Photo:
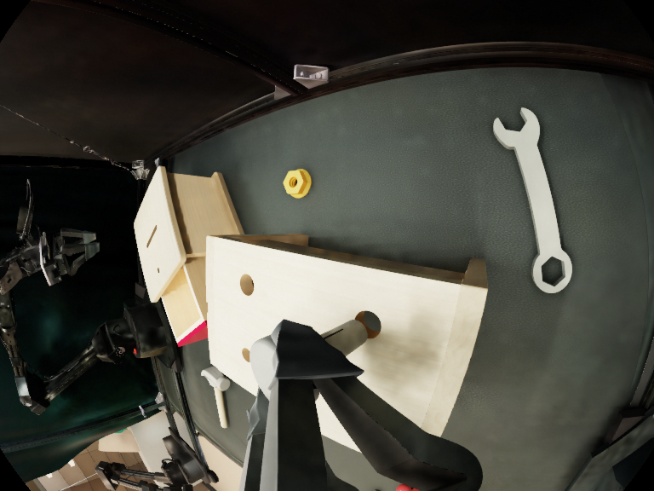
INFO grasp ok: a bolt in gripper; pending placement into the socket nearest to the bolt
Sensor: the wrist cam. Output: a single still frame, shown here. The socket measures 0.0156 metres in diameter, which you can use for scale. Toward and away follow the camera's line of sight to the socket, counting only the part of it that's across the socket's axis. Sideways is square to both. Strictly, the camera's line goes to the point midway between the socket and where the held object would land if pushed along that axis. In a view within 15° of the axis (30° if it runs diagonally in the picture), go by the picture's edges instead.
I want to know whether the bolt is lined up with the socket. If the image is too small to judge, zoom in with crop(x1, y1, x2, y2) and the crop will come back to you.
crop(320, 290, 420, 390)
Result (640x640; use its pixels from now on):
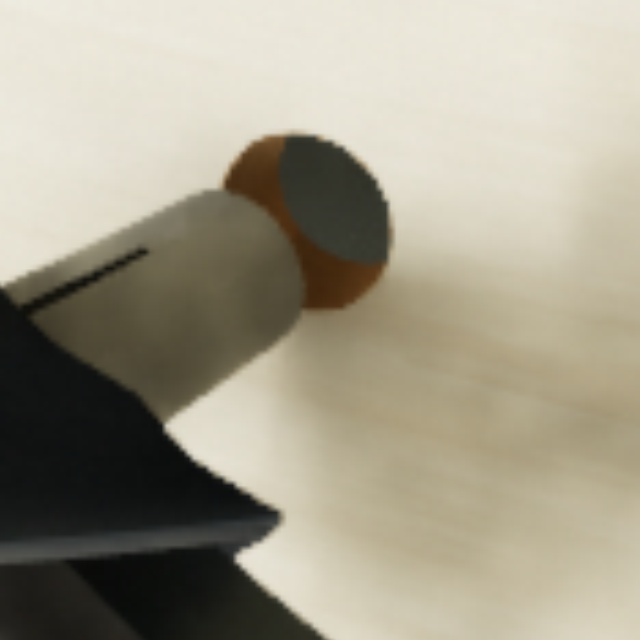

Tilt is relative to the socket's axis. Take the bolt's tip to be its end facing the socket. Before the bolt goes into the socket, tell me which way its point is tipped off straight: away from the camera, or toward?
Toward

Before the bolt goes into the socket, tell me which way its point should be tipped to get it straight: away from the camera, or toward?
Away

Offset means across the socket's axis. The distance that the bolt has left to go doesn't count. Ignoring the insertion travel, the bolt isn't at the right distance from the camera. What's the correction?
Bring it closer to the camera.

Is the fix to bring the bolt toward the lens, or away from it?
Toward the lens, 6 mm.

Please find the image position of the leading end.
(234, 268)

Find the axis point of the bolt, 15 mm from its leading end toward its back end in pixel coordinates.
(114, 339)

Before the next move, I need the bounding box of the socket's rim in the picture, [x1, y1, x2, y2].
[218, 132, 391, 310]

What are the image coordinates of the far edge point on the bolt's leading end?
(185, 304)

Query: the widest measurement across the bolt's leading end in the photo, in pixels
172 px

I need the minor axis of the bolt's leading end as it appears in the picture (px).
125 px

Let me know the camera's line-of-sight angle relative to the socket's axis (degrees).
30.7 deg

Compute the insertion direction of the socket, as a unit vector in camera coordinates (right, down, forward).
[0.54, -0.05, 0.84]

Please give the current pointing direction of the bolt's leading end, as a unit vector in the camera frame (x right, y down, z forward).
[0.68, -0.13, 0.72]

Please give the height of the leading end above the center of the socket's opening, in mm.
3 mm

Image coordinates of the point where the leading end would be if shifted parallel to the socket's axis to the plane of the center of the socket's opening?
(250, 257)
